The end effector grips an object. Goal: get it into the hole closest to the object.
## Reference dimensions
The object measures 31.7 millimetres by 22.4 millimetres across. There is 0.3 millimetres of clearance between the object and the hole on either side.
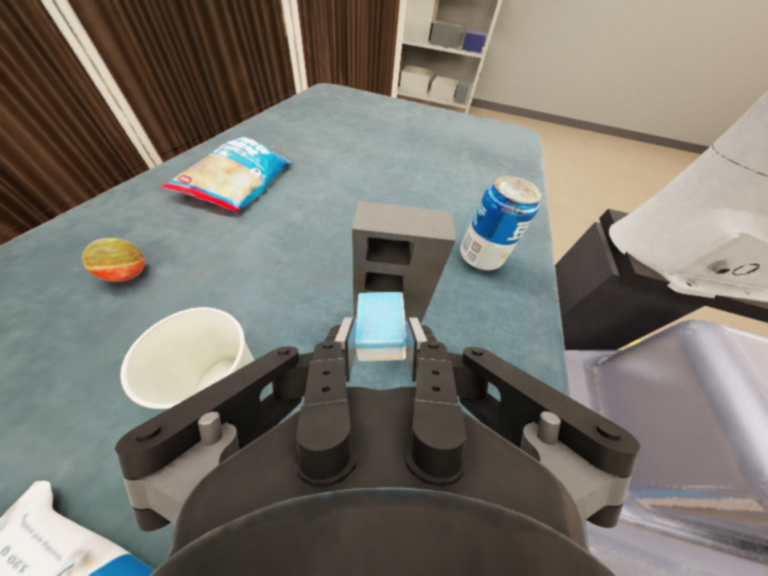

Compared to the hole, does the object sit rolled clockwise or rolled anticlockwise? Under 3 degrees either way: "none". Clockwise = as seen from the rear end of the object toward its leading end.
Anticlockwise
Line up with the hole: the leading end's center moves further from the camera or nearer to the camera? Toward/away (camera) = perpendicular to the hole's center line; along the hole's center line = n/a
Further
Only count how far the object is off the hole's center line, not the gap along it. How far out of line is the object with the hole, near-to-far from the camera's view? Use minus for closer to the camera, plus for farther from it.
-4.2 mm
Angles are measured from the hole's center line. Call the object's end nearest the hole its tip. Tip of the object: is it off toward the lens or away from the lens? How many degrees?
Away from the lens, 7°
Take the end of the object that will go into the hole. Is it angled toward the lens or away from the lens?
Away from the lens
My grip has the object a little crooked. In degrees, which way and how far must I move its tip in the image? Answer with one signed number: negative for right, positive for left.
-4°
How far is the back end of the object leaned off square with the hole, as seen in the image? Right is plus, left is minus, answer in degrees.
4°
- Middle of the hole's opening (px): [384, 283]
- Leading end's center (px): [381, 301]
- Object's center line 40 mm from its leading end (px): [381, 349]
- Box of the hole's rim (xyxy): [364, 271, 406, 293]
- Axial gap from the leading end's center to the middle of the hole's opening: 21.4 mm
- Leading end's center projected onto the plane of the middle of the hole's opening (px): [382, 279]
